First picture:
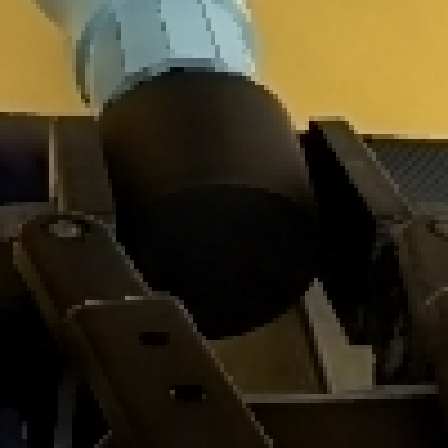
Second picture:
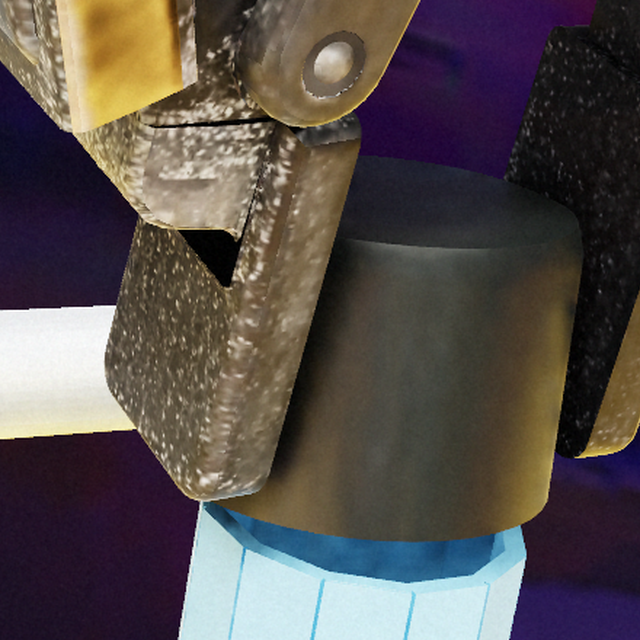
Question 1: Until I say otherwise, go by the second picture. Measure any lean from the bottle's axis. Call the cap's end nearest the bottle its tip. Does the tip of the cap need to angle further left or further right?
Further left

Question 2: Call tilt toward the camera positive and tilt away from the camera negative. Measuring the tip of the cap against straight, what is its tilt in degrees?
+4.7°

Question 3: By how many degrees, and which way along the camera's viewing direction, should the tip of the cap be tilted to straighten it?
4.7° away from the camera

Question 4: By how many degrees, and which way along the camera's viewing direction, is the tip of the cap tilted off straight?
4.7° toward the camera

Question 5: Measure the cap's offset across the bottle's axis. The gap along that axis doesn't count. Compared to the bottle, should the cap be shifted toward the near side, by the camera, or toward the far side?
Toward the near side, 0.9 mm.

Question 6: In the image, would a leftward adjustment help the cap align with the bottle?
No
